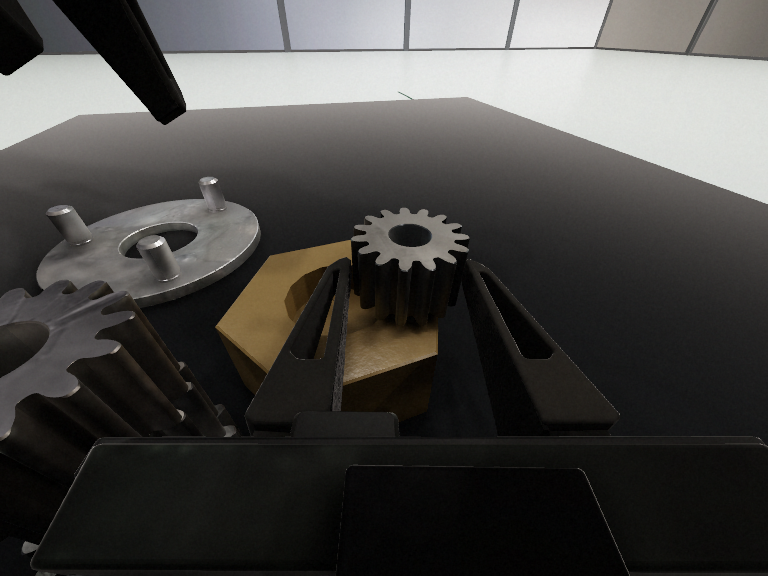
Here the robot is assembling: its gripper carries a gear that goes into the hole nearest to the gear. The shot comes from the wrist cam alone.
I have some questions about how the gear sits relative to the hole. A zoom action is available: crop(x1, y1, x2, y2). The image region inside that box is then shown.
crop(210, 80, 650, 520)
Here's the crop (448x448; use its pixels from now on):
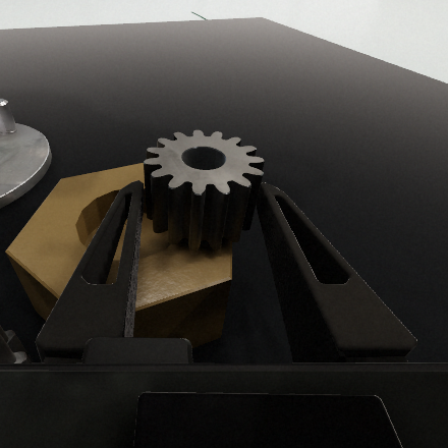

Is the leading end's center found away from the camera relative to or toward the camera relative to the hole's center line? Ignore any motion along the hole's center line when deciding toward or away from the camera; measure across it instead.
Toward

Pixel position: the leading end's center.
(199, 212)

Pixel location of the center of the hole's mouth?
(131, 219)

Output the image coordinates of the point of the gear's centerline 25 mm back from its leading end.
(203, 158)

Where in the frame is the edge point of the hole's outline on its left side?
(76, 220)

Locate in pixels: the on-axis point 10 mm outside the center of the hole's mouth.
(128, 200)

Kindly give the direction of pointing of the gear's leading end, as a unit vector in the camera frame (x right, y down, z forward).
[-0.02, 0.75, 0.66]

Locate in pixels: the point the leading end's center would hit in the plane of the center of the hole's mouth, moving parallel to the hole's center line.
(198, 221)
